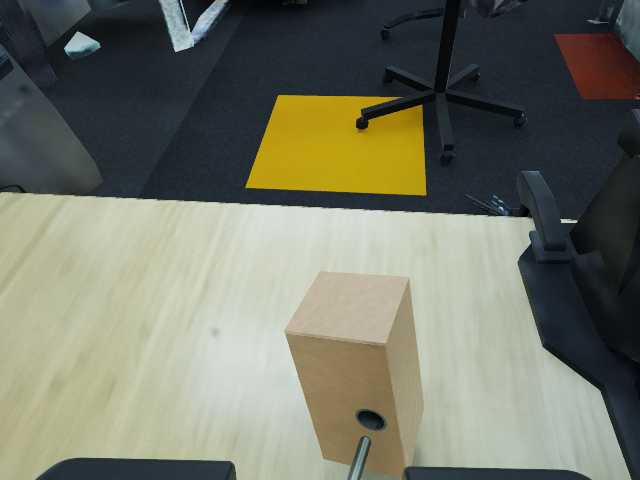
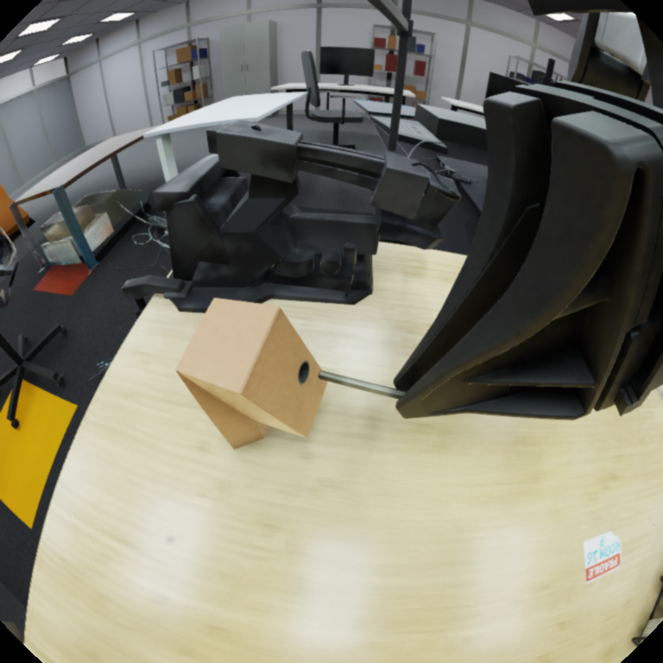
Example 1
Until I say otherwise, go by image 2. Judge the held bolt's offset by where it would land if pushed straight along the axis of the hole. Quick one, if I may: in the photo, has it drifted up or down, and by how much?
Up, 0.8 mm
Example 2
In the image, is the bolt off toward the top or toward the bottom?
Top
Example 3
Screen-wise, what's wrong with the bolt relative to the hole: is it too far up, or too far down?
It's too far up on the screen.
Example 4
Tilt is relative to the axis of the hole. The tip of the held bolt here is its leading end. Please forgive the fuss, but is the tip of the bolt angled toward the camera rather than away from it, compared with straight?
Yes
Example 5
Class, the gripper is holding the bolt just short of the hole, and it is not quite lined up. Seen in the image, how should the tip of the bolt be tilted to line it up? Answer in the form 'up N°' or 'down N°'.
down 2.0°
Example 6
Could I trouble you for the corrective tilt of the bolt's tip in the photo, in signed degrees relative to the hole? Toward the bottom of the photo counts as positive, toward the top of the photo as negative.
+2.0°
